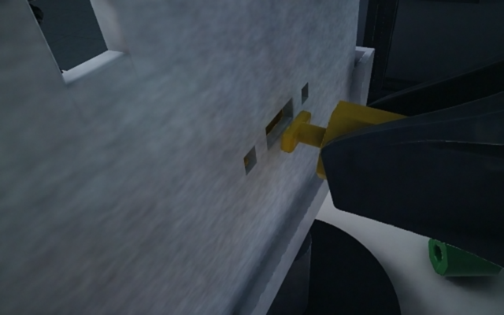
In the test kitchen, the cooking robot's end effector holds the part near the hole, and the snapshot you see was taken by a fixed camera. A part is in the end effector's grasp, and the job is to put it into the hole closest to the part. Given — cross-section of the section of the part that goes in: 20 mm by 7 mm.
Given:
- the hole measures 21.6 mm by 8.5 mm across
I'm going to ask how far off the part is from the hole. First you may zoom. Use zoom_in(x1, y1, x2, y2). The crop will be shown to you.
zoom_in(250, 70, 360, 180)
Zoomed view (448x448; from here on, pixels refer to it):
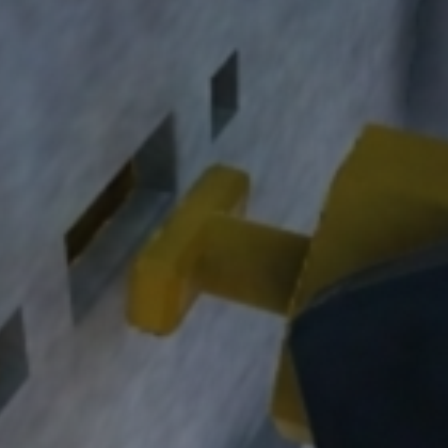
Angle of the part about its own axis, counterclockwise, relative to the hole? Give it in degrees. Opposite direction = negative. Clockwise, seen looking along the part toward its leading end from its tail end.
-6
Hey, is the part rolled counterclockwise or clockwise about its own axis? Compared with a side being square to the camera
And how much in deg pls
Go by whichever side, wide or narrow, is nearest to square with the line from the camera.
Counterclockwise, 31°
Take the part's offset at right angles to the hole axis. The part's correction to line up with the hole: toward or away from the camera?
Away
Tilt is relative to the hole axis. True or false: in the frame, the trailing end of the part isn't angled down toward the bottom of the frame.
False
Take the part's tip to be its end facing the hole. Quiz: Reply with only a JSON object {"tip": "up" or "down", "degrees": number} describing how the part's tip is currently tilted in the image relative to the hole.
{"tip": "up", "degrees": 4}
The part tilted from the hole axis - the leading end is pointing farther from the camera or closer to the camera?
Closer
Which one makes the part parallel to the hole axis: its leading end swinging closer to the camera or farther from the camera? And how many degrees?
Farther, 7°
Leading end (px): (166, 240)
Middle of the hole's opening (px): (127, 215)
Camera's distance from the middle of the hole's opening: 12.6 cm
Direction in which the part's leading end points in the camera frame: [-0.90, -0.29, 0.32]
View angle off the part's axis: 76°
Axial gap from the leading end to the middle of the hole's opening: 4.9 mm
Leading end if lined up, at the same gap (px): (178, 225)
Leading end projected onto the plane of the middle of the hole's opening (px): (114, 229)
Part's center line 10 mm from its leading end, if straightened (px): (277, 262)
